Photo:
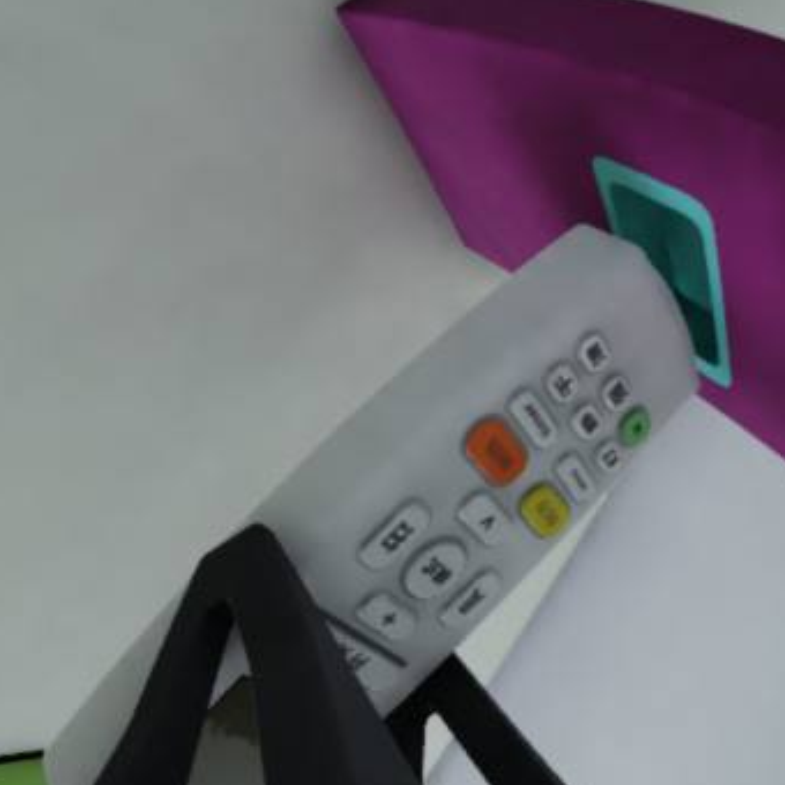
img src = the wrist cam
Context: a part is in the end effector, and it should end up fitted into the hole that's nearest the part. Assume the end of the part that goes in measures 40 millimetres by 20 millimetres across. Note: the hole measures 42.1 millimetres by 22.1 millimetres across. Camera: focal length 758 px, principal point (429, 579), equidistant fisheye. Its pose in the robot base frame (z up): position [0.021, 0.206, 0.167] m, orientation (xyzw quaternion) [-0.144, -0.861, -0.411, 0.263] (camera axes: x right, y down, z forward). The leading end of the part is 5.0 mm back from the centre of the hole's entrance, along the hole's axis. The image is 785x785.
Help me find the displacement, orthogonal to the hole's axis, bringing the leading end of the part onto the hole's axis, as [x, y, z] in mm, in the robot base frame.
[0.5, -1.0, -0.1]

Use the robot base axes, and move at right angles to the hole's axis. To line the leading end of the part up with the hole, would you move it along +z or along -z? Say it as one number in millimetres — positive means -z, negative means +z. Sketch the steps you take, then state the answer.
Move down in the image ≈ -0.7 mm, along [-0.25, 0.53, 0.81]
Move farther from the camera ≈ -0.9 mm, along [-0.35, 0.73, -0.59]
z: -0.7 × 0.81 + -0.9 × -0.59 = 0.0 mm
Final answer: 0.0

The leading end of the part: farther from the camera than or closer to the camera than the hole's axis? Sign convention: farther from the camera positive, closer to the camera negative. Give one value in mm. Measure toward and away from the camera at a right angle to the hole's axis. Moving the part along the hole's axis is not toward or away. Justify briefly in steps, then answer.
Leading end at (652, 298), hole at (668, 279)
Gap along the axis ≈ 5.0 mm
Pushed straight in, it lands at (669, 283)
Its miss has a component of 1.9 px farther from the camera
Scale that way ≈ 2.26 px/mm
Offset = 1.9 / 2.26 = 0.8 mm
Final answer: +0.8

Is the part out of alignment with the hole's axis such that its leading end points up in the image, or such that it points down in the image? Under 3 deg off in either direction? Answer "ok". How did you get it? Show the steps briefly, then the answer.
Leading end at (652, 298)
50 mm back along its center line: (467, 478)
If it were straight, that would be at (463, 471)
The difference has a component of 7.6 px down in the image
At about 5.5 px/mm, that's 7.6 / 5.5 = 1.4 mm
Its back end leans asin(1.4 / 50) = 2° that way, so its leading end points up in the image
Final answer: ok

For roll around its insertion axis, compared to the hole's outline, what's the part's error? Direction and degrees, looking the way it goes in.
Counterclockwise 9°

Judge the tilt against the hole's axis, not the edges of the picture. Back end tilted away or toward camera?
away

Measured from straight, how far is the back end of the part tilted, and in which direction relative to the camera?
4°, away from the camera

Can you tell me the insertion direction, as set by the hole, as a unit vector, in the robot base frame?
[-0.90, -0.43, 0.00]

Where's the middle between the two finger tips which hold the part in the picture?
(332, 601)

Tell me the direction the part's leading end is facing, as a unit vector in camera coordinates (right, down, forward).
[0.71, -0.70, -0.10]

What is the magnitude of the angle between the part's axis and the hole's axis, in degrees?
4

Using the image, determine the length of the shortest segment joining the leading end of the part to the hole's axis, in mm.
1.1
